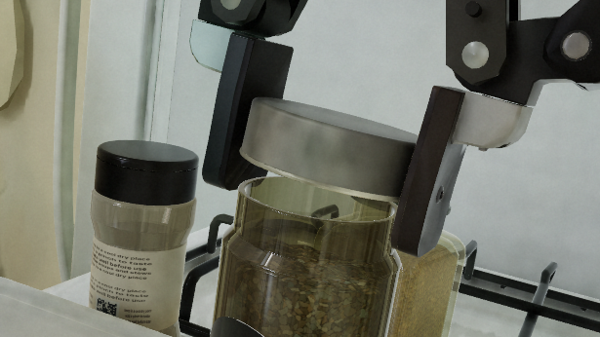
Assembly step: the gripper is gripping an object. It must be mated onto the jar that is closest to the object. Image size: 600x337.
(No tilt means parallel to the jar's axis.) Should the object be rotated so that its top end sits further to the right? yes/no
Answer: no
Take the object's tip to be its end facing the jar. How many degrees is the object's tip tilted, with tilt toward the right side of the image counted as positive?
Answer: -5°
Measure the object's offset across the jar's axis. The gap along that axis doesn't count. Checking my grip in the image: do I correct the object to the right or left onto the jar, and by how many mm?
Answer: Left, 1.7 mm
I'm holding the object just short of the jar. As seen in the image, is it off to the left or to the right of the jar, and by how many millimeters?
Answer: To the right, 1.7 mm
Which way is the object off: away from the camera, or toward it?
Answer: away
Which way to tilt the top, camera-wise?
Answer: Toward the camera.
